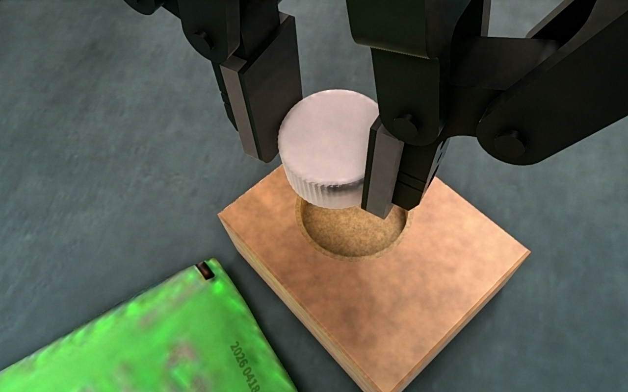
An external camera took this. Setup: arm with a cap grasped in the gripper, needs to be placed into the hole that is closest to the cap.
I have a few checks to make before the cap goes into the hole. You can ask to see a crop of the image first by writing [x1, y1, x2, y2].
[190, 90, 400, 300]
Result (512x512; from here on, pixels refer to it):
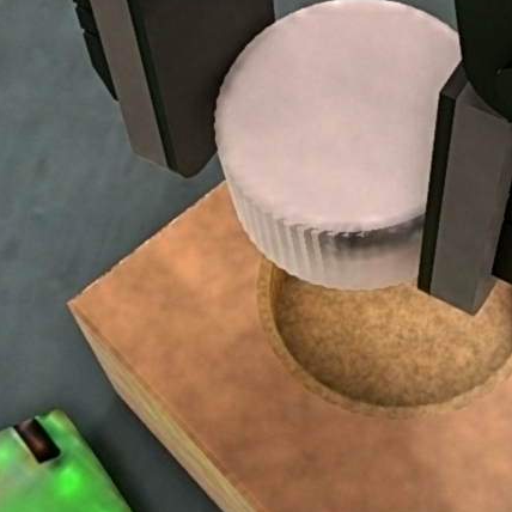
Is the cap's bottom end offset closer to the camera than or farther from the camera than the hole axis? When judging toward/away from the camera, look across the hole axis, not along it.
farther
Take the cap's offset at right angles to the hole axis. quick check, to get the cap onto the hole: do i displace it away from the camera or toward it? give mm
toward the camera, 1.1 mm
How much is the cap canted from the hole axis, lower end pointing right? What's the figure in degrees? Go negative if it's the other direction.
0.8
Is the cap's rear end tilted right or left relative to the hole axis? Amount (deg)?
left, 0.8°
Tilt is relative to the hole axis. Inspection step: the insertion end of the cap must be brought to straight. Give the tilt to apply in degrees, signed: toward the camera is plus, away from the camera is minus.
3.5°
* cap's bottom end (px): [360, 177]
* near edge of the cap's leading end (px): [364, 295]
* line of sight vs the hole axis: 27.8°
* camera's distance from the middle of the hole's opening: 17.0 cm
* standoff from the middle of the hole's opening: 26.7 mm
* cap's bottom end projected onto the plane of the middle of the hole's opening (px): [367, 279]
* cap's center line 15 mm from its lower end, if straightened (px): [354, 105]
